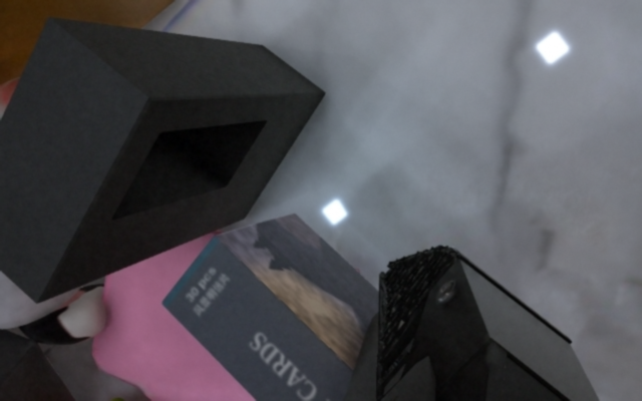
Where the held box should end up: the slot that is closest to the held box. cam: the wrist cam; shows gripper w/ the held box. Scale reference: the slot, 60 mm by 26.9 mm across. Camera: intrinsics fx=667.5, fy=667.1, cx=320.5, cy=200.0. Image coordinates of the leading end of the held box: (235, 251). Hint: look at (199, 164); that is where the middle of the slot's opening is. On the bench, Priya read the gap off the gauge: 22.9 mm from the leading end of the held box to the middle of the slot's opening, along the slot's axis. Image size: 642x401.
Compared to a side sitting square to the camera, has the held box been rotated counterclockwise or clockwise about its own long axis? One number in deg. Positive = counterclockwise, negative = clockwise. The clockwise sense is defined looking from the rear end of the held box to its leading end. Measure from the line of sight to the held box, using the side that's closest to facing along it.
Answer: 23
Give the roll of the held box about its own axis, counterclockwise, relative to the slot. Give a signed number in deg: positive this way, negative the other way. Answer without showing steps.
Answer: -5
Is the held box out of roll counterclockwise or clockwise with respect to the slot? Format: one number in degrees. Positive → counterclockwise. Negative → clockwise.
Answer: -5
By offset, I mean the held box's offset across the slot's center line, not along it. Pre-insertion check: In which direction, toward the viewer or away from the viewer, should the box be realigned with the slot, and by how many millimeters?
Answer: Toward the viewer, 4.8 mm
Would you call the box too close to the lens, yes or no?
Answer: No
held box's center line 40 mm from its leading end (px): (340, 352)
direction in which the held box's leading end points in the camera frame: [-0.73, -0.66, 0.18]
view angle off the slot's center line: 70°
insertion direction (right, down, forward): [-0.77, -0.61, 0.18]
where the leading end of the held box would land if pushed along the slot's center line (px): (175, 201)
